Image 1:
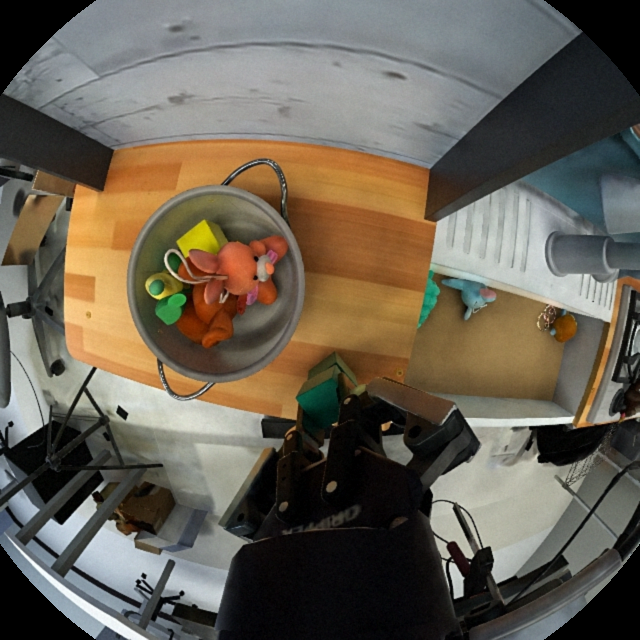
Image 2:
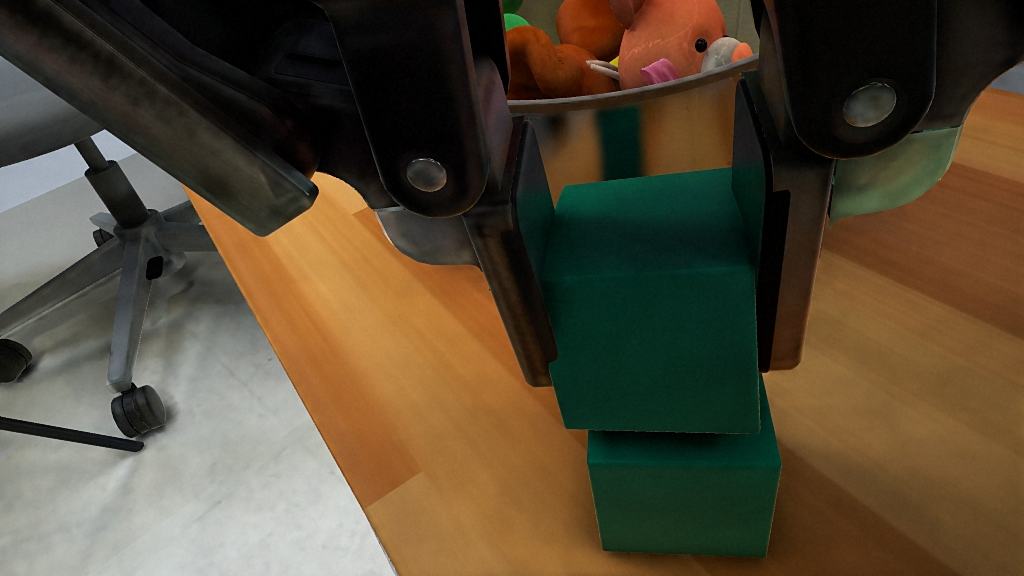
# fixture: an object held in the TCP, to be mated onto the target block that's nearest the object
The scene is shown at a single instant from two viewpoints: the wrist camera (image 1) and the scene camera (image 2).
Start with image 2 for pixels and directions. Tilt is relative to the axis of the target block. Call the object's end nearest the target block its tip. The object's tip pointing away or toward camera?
toward

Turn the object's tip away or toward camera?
away

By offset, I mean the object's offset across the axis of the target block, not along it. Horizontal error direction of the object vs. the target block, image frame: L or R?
L

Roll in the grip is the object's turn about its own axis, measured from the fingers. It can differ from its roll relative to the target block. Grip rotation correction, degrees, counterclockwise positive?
+6°

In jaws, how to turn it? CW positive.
-6°

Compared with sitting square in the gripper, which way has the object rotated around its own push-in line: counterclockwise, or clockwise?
It has rotated clockwise, by 6 degrees.

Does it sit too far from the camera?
Yes.

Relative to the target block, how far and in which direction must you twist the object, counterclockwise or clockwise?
Twist it 5° counterclockwise.

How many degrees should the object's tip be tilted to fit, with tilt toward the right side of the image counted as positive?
-5°

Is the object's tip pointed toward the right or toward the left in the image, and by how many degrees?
Toward the right, 5°

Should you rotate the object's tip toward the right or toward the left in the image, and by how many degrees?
Toward the left, 5°
